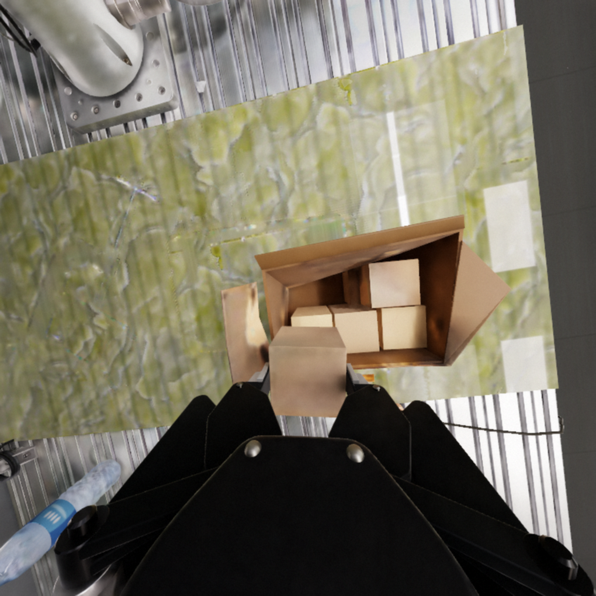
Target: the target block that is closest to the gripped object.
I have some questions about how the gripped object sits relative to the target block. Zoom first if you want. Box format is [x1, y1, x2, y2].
[270, 300, 380, 410]
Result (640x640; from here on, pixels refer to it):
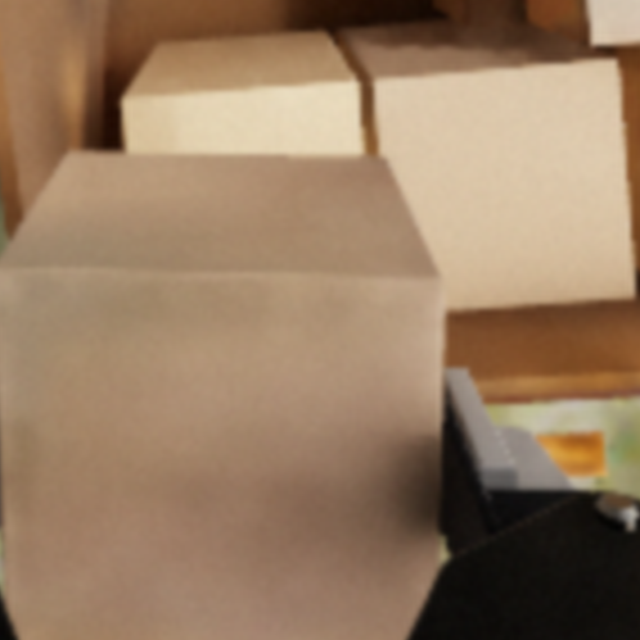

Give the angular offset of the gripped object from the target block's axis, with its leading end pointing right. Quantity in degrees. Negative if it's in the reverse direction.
-1

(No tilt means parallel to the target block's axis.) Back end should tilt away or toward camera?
toward

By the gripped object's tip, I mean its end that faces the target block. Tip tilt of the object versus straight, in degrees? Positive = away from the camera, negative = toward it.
-4°

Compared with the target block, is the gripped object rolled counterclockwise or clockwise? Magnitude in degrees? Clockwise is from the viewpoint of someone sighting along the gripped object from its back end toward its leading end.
4 deg clockwise

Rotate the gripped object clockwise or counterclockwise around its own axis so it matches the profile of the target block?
Counterclockwise
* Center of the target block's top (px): [247, 208]
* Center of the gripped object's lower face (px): [227, 304]
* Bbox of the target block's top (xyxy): [119, 82, 375, 330]
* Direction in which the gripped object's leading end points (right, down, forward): [0.06, -0.14, 0.99]

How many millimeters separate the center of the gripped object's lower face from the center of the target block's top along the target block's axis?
Unclear from this far: about 41 to 68 mm. A closer look would help.
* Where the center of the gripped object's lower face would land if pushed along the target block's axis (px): [232, 211]
